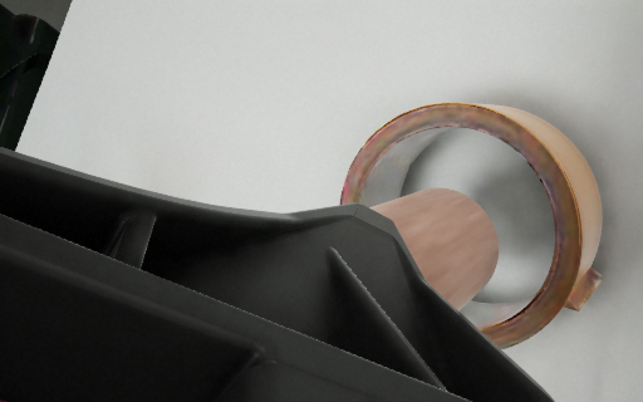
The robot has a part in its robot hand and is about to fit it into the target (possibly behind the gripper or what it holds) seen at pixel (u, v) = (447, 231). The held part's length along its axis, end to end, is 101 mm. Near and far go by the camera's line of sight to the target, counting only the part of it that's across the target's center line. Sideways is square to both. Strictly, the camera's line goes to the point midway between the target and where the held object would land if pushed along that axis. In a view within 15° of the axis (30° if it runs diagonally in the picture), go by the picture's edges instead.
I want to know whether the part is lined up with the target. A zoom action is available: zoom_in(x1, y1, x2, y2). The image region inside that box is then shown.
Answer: zoom_in(253, 12, 643, 402)
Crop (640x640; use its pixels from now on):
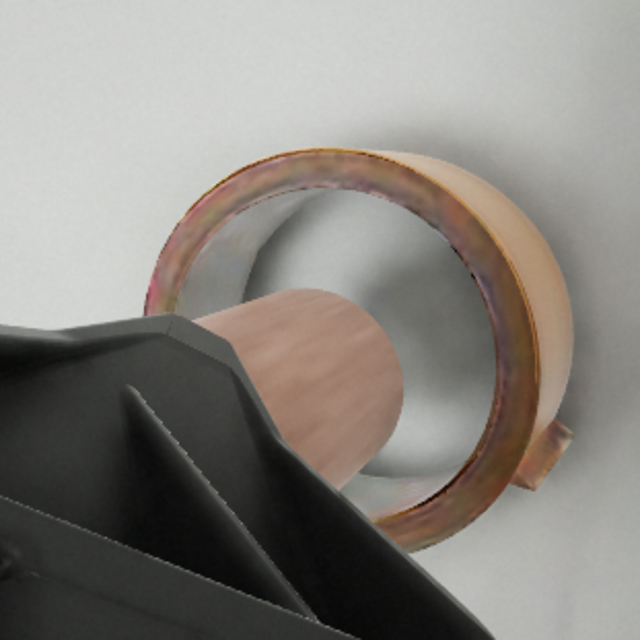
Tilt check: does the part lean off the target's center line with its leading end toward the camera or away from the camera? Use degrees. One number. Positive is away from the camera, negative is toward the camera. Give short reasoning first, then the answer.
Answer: If it were straight, the part would be seen about 24° from end-on
It's seen about 24° from end-on
Its tail end leans 24 - 24 = 0°
Final answer: 0
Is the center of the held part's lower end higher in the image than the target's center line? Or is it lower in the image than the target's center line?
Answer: lower
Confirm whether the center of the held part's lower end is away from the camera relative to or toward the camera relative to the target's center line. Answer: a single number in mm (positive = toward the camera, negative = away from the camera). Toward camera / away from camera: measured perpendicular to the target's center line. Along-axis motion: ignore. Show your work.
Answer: Leading end at [308, 381], target at [319, 359]
Gap along the axis ≈ 3.0 mm
Pushed straight in, it lands at [313, 379]
Its miss has a component of 14.8 px away from the camera
Scale that way ≈ 4.06 px/mm
Offset = 14.8 / 4.06 = 3.6 mm
Final answer: -3.6
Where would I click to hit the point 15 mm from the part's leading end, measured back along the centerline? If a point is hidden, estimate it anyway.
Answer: [283, 396]
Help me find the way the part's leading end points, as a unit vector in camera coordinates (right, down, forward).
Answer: [0.53, -0.14, 0.84]
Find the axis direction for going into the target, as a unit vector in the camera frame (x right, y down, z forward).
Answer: [0.55, -0.12, 0.83]
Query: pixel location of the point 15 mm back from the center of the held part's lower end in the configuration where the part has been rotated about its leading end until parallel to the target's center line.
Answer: [282, 394]
